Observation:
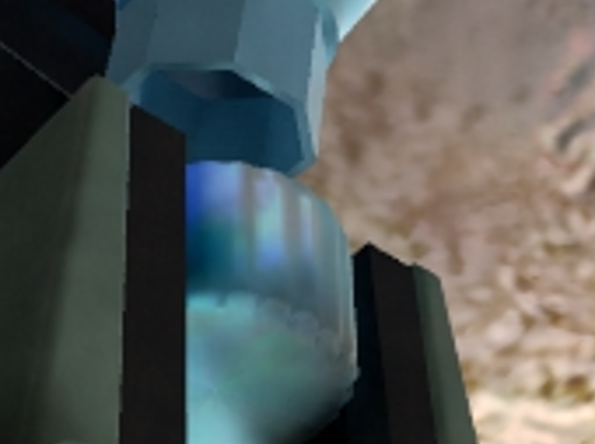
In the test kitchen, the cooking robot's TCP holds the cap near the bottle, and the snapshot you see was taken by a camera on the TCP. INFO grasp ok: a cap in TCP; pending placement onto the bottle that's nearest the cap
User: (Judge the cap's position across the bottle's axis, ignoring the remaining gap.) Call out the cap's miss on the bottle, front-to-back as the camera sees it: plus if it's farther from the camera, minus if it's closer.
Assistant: +6 mm

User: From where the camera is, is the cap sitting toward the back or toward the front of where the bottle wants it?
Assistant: back

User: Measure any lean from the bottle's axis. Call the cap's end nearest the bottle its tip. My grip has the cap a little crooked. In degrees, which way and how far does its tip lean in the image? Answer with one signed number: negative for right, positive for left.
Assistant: 6.9°

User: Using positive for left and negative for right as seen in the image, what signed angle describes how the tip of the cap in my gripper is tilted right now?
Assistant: 6.9°

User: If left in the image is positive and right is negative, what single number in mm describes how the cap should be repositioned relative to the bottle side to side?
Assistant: +3 mm

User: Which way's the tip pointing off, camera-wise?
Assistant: Away from the camera.

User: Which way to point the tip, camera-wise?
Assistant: Toward the camera.

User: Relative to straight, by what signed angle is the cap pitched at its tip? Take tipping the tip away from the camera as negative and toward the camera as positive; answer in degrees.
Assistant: -6.5°
